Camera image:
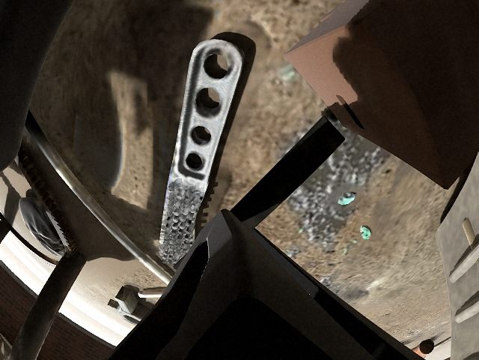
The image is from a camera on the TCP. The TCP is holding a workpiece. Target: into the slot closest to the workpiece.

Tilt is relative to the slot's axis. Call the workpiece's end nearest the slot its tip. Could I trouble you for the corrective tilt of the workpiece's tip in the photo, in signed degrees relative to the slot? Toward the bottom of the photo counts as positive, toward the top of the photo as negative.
+3°

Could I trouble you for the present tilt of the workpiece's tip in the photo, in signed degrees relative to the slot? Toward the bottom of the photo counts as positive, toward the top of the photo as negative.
-3°

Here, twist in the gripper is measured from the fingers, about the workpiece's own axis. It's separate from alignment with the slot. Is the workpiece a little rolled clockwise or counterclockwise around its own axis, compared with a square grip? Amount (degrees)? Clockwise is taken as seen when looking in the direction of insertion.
counterclockwise, 14°

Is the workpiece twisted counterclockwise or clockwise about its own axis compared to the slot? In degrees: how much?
counterclockwise, 13°
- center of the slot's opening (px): (350, 112)
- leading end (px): (334, 127)
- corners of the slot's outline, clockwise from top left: (334, 94), (341, 95), (365, 129), (358, 126)
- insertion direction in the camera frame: [0.70, -0.65, -0.30]
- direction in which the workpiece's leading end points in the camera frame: [0.66, -0.69, -0.29]
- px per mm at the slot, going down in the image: 3.1

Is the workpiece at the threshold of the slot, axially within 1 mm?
no
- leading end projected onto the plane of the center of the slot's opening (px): (350, 112)
